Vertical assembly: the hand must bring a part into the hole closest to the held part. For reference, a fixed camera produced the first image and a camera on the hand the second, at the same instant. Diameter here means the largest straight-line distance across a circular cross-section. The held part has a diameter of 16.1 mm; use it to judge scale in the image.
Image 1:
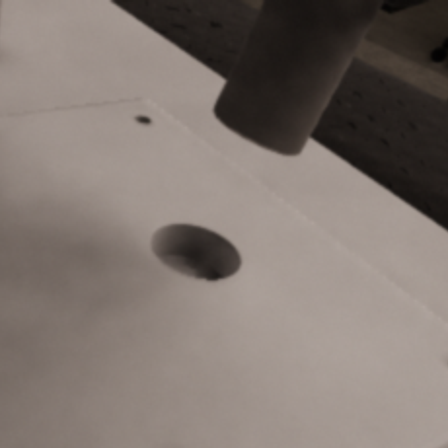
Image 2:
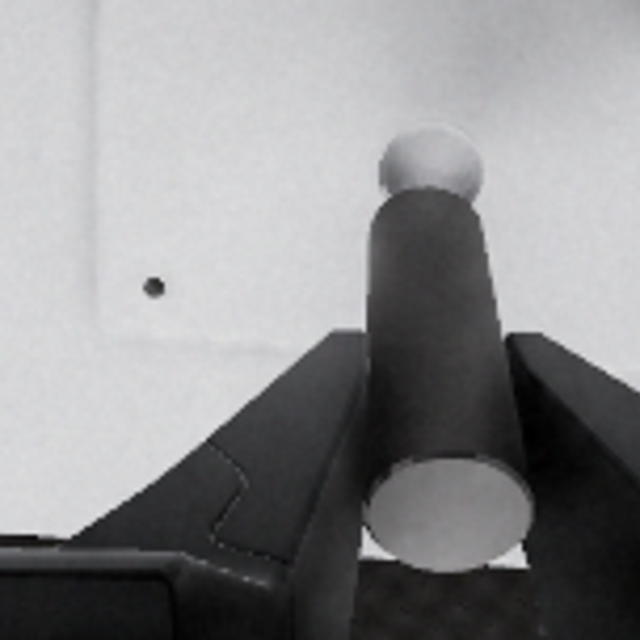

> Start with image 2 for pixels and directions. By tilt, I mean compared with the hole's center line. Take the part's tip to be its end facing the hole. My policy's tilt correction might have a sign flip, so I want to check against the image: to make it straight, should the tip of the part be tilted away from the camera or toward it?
The tip should be tilted away from the camera.

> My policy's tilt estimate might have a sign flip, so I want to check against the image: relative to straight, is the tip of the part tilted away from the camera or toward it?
The tip is tilted toward the camera.

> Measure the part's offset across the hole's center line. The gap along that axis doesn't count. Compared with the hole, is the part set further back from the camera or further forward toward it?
Further back

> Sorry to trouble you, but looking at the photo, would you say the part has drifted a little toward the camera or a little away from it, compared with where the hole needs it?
away

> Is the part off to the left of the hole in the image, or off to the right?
It's off to the left.

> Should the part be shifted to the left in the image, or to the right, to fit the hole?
It should be shifted to the right.

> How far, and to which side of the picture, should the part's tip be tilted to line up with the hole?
4° to the left

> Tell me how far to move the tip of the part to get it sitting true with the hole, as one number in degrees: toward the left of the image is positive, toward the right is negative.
4°
